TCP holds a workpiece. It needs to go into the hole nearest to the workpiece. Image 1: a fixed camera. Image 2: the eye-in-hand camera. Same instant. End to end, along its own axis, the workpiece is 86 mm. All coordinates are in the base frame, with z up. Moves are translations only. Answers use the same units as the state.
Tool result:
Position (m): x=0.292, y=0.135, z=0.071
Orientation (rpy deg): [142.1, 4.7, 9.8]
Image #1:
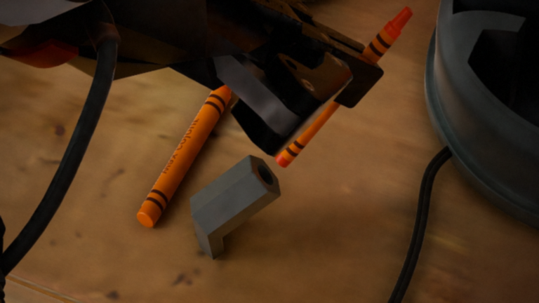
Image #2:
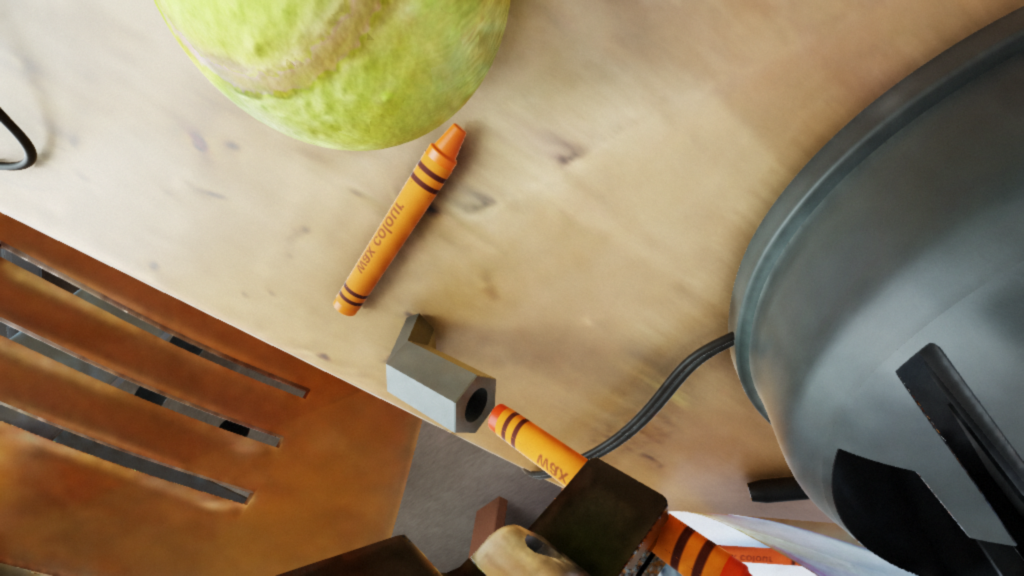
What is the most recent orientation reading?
[142.1, 4.7, 9.8]
